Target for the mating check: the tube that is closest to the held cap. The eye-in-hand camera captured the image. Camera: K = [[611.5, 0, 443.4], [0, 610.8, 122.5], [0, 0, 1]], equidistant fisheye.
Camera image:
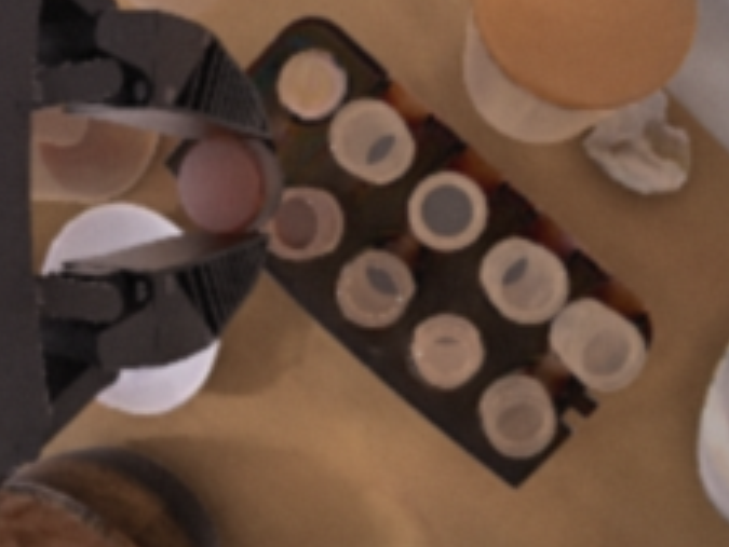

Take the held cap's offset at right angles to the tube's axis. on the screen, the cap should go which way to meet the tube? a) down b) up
a
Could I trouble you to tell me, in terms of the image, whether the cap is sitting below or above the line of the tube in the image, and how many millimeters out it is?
Above, 13.2 mm
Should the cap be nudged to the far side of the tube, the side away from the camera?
No
